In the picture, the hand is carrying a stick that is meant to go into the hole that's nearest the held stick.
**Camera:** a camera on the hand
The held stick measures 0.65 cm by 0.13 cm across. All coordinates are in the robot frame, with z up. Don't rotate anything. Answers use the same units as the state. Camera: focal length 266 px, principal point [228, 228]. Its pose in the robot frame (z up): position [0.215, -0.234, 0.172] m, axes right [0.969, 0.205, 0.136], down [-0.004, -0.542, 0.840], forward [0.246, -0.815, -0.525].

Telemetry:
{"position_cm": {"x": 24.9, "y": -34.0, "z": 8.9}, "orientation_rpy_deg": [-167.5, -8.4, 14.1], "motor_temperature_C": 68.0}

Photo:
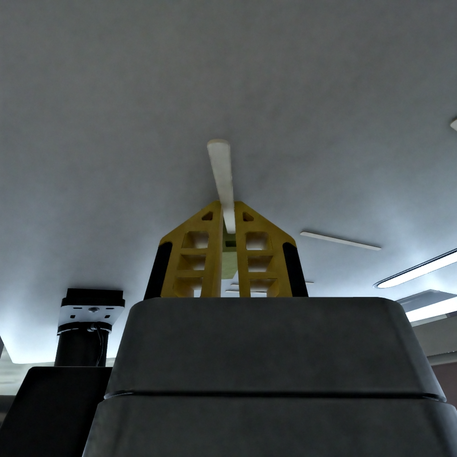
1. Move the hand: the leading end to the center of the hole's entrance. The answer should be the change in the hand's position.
{"x": 0.0, "y": -0.3, "z": 0.8}
